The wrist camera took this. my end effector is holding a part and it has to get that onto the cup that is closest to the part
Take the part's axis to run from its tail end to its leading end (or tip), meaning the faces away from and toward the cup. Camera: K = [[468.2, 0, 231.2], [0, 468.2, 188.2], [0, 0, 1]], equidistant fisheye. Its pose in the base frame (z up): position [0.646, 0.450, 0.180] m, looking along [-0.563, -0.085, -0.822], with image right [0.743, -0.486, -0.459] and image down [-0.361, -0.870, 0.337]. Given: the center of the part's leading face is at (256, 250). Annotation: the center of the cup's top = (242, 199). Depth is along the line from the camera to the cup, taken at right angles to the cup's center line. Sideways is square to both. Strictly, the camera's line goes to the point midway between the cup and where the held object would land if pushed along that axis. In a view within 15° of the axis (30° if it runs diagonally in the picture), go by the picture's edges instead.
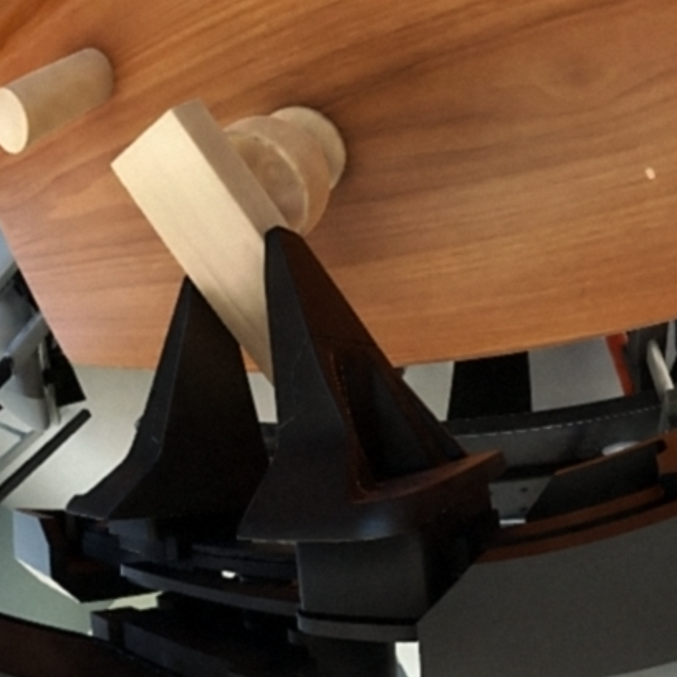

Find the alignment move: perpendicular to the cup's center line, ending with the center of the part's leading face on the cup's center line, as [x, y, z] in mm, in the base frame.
[-8.0, 12.6, 0.0]
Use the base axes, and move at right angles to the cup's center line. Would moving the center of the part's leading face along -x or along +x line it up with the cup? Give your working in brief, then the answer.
Move down in the image ≈ -14.4 mm, along [0.29, -0.96, 0.00]
Move farther from the camera ≈ 4.0 mm, along [-0.96, -0.29, 0.00]
x: -14.4 × 0.29 + 4.0 × -0.96 = -8.0 mm
Final answer: -x
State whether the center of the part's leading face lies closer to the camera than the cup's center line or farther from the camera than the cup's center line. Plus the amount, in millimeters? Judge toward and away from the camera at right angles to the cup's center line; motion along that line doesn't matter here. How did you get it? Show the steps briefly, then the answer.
Leading end at (256, 250), cup at (242, 199)
Gap along the axis ≈ 18.6 mm
Pushed straight on, it lands at (280, 224)
Its miss has a component of 10.3 px closer to the camera
Scale that way ≈ 2.54 px/mm
Offset = 10.3 / 2.54 = 4.1 mm
Final answer: closer, 4.1 mm
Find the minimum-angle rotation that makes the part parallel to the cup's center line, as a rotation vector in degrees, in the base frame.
[-1, 1, 0]
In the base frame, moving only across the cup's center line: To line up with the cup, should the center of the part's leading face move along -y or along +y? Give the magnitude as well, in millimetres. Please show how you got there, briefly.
Move down in the image ≈ -14.4 mm, along [0.29, -0.96, 0.00]
Move farther from the camera ≈ 4.0 mm, along [-0.96, -0.29, 0.00]
y: -14.4 × -0.96 + 4.0 × -0.29 = 12.7 mm
Final answer: +y, 12.7 mm
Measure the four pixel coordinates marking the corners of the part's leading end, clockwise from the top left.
(139, 149), (199, 96), (375, 350), (301, 372)
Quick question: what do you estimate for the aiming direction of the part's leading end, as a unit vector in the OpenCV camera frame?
[0.46, -0.36, 0.81]
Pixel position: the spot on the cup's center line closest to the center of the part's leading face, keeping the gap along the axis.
(215, 221)
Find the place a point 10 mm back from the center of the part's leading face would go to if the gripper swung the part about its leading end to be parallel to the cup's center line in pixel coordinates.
(241, 266)
